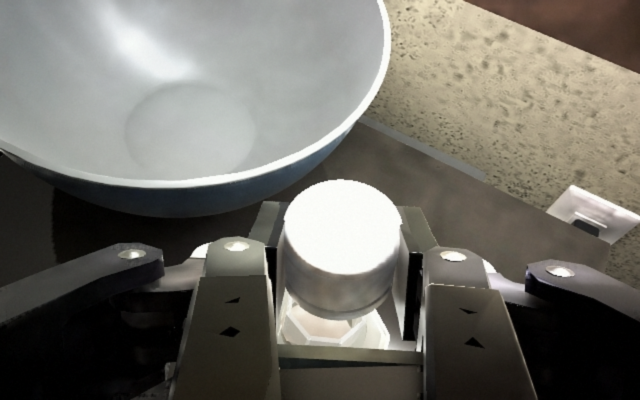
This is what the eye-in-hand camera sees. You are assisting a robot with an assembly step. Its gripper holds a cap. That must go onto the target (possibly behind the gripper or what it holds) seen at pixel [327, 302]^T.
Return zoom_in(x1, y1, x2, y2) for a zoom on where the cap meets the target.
zoom_in(220, 170, 430, 380)
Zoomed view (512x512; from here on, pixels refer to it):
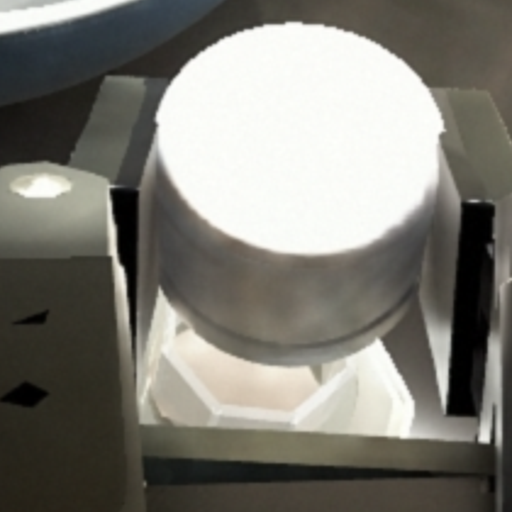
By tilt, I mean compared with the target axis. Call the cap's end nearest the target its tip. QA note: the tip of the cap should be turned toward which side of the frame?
Left
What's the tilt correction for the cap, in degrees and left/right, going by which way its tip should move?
7.3° left
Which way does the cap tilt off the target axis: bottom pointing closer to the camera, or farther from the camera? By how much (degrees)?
0.9° closer
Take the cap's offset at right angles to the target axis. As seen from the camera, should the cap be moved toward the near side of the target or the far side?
near
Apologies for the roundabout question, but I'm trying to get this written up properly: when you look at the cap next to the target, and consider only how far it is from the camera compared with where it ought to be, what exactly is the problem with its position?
It's too far from the camera
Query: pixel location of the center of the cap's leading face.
(289,239)
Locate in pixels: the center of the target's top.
(262,323)
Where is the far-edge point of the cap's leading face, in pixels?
(331,130)
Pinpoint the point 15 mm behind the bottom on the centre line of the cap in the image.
(296,170)
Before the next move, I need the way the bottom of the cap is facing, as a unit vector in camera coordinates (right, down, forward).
[-0.02, 0.59, 0.81]
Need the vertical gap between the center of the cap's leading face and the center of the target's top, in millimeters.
20.4
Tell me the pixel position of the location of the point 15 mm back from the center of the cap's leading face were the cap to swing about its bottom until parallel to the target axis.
(312,177)
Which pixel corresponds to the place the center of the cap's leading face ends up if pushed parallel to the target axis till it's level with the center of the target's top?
(264,307)
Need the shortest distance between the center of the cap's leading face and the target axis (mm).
2.1
